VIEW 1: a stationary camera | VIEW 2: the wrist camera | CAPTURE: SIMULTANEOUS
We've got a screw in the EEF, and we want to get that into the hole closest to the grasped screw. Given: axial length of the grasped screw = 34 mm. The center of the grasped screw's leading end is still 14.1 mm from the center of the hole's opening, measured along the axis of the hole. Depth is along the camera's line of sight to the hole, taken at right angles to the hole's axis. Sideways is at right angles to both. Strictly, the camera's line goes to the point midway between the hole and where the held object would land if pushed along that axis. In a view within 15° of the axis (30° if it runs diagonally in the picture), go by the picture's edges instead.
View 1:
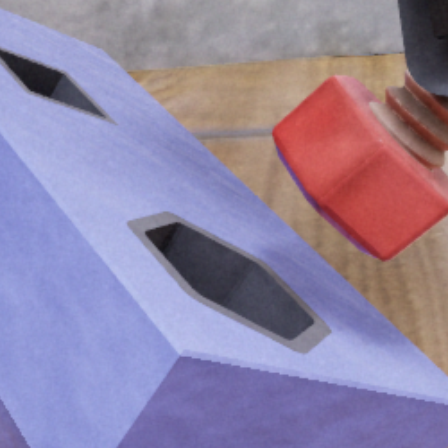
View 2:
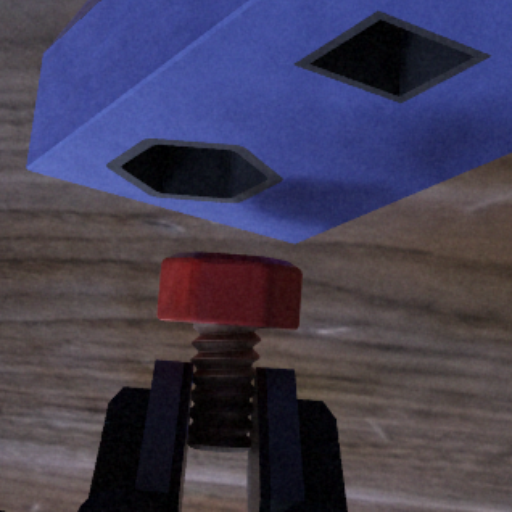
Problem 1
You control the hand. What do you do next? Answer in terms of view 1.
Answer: Tilt the screw's back end 14 degrees left and 2 degrees away from the camera, pivoting on its leading end. Shift the screw 4.6 mm left and 7.5 mm towards the camera. Then guide it straight in.
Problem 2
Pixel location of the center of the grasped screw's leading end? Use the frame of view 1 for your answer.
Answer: (328, 199)
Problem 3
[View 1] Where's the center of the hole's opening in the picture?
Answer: (230, 277)
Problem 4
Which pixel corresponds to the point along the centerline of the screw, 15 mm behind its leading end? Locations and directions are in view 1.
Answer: (420, 122)
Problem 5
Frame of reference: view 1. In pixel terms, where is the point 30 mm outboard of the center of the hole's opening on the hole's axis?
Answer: (366, 81)
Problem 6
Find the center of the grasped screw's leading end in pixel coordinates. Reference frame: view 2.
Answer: (232, 256)
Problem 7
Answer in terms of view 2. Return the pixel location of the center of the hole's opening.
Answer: (194, 172)
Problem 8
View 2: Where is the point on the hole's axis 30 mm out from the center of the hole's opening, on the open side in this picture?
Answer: (179, 335)
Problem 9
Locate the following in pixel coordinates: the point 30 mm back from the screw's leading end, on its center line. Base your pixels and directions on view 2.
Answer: (219, 428)
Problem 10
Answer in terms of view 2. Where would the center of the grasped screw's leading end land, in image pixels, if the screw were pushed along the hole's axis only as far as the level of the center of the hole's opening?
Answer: (238, 183)
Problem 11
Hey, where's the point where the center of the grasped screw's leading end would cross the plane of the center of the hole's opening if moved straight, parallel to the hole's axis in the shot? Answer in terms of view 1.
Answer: (268, 284)
